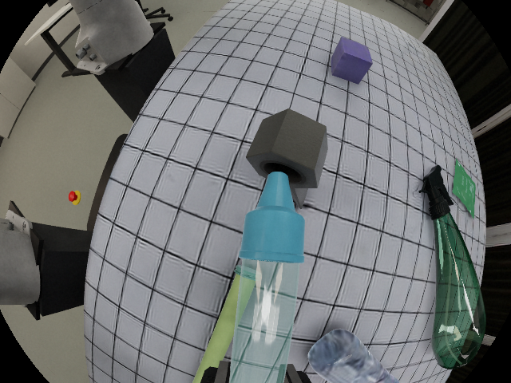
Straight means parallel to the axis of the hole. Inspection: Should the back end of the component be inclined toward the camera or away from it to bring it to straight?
The back end should be inclined 6.5° away from the camera.
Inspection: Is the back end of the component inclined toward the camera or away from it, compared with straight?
The back end is inclined 6.5° toward the camera.
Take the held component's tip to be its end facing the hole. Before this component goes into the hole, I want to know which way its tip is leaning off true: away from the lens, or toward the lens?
Away from the lens
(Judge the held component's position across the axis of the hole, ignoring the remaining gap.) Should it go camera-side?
No.
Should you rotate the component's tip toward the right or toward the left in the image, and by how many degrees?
Toward the right, 14.9°
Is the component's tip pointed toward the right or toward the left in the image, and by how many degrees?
Toward the left, 14.9°
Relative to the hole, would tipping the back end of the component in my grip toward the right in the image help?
No
